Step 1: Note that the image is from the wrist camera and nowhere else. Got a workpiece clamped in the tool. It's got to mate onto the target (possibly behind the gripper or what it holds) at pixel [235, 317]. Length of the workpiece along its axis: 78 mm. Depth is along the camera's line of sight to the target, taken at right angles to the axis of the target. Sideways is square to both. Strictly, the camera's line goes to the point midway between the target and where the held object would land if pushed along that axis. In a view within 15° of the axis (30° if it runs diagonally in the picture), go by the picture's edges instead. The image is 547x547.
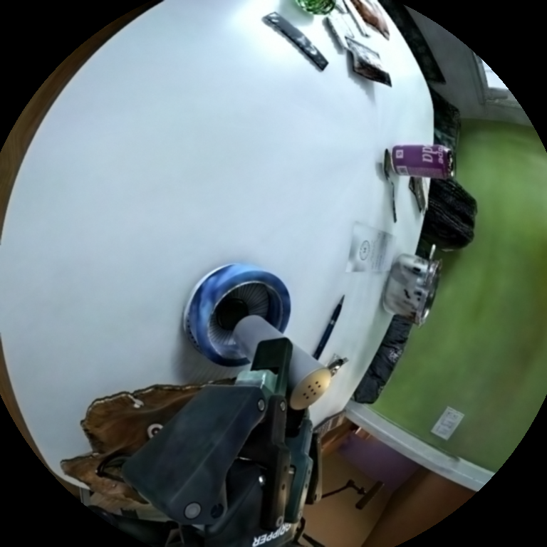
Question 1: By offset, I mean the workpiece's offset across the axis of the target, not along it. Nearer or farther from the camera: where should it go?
nearer
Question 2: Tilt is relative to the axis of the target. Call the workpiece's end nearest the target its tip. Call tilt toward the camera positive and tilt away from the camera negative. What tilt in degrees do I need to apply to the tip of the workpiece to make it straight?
+5°
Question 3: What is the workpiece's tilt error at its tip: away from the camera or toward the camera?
The tip is off by 5° away from the camera.
